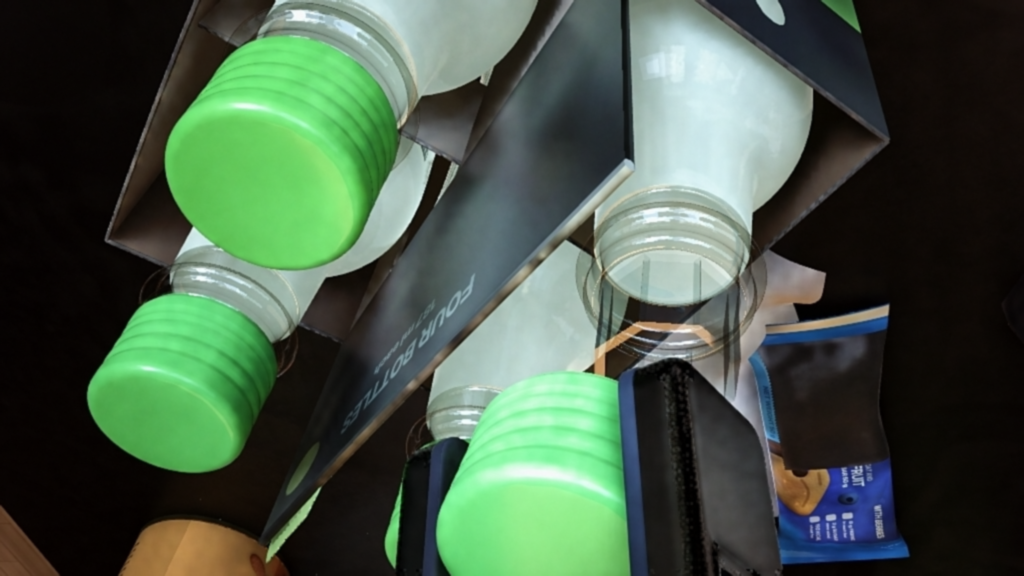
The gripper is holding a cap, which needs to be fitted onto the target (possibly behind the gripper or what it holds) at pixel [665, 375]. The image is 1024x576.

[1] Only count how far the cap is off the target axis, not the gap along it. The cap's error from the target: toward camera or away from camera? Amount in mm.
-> Toward camera, 4.8 mm.
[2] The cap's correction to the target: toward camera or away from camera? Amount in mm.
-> Away from camera, 4.8 mm.
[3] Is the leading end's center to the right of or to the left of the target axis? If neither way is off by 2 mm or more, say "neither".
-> left
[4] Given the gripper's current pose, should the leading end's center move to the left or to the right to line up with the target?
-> right
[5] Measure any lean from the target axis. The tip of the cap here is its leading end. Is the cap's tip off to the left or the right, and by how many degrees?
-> The right, 6°
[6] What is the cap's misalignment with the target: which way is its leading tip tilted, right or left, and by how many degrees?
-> Right, 6 degrees
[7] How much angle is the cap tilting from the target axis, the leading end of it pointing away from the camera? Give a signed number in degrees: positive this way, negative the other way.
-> 10
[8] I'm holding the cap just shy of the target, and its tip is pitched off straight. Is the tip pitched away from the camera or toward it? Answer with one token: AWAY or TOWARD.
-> AWAY
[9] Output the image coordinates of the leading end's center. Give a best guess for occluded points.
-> [582, 456]
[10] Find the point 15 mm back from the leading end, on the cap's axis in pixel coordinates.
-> [555, 548]
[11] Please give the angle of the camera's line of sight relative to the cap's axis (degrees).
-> 42 degrees
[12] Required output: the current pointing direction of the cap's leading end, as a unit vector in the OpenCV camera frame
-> [0.25, -0.50, 0.83]
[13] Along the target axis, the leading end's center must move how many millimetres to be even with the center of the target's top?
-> 19.1 mm
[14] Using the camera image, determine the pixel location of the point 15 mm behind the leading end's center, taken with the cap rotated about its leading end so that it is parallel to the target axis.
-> [568, 567]
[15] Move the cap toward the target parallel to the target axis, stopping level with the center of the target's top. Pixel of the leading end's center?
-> [597, 343]
